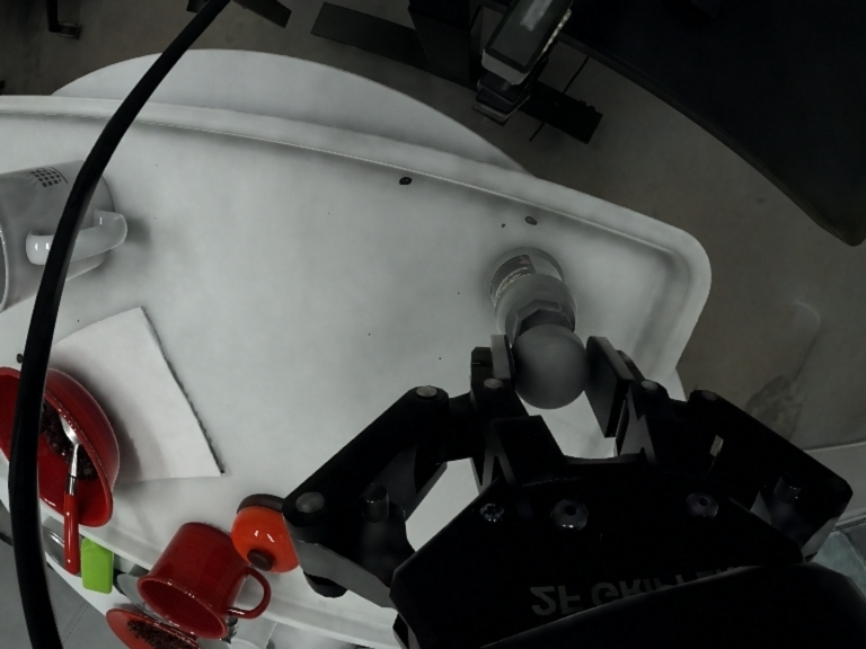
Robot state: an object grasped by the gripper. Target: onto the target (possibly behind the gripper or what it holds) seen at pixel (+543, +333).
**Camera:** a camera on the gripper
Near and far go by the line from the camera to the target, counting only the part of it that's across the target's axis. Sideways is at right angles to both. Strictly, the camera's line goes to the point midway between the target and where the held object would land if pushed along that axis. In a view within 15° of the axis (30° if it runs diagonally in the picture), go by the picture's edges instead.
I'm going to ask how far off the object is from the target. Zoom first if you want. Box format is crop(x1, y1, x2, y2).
crop(470, 260, 640, 430)
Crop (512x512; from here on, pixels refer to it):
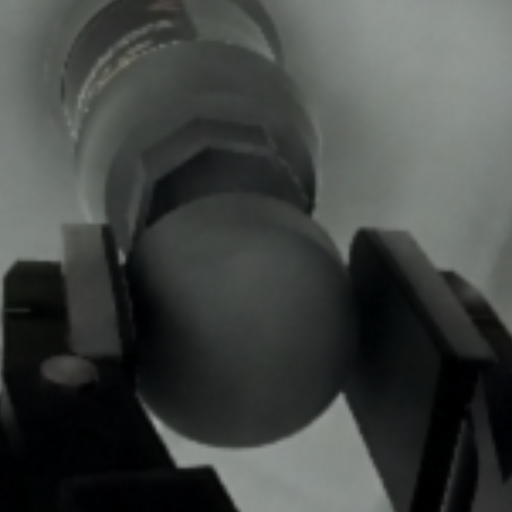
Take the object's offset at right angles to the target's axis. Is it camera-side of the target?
No.
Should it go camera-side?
Yes.
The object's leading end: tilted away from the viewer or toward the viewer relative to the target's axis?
away
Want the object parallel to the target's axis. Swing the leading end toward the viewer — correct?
yes
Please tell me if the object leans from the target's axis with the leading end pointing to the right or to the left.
left
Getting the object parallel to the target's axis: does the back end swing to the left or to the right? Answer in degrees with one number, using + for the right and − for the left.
-3
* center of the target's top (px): (220,220)
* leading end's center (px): (231,313)
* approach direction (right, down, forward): [0.08, -0.38, 0.92]
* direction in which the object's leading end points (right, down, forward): [0.07, -0.25, 0.97]
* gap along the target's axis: 21.6 mm
